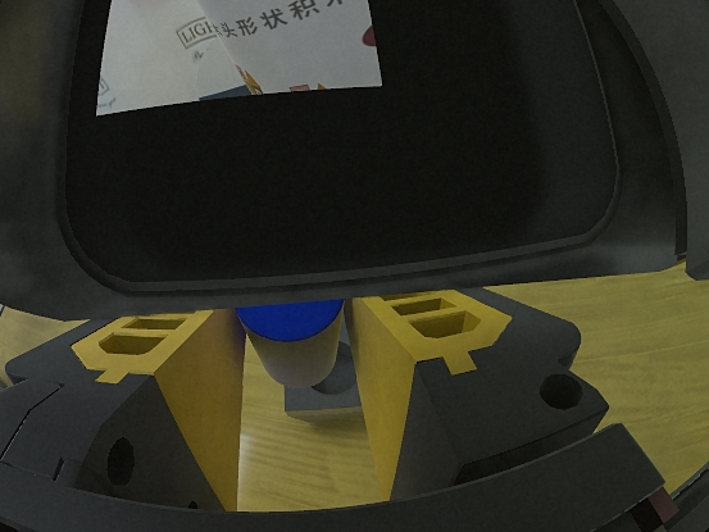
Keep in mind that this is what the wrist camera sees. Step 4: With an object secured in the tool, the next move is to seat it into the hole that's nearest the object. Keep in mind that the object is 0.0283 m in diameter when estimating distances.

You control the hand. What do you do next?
Shift the object 14.1 mm right and 9.8 mm up in the image. Then guide it straight in.
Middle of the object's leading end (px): (298, 353)
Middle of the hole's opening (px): (331, 366)
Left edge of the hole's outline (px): (301, 367)
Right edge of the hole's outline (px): (360, 365)
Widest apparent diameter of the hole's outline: 59 px
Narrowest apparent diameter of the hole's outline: 54 px
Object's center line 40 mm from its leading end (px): (292, 314)
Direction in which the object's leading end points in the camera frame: [0.02, 0.67, 0.74]
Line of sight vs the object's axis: 17°
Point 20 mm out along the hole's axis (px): (332, 357)
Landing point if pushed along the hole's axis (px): (304, 384)
